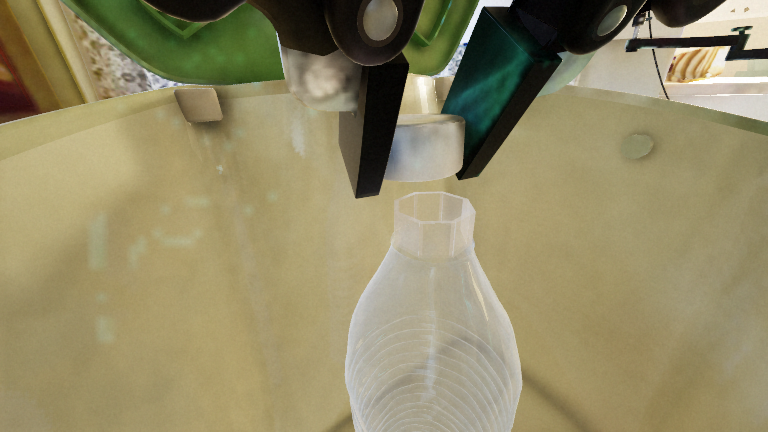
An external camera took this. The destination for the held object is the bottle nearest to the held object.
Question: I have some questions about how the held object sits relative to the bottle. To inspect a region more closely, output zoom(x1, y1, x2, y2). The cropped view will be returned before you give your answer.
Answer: zoom(360, 100, 540, 280)
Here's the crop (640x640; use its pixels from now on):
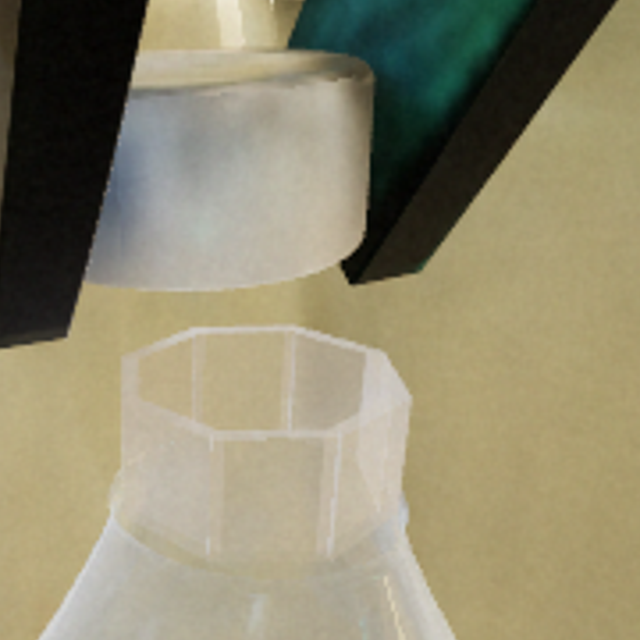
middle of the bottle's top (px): (258, 375)
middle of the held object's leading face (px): (186, 242)
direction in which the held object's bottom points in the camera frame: [0.05, 0.90, 0.43]
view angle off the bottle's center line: 66°
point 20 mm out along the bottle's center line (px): (270, 112)
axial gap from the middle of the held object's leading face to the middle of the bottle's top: 8 mm
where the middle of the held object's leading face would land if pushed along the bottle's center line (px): (186, 336)
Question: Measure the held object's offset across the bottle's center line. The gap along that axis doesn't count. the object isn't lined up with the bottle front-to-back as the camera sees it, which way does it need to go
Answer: forward, toward the camera
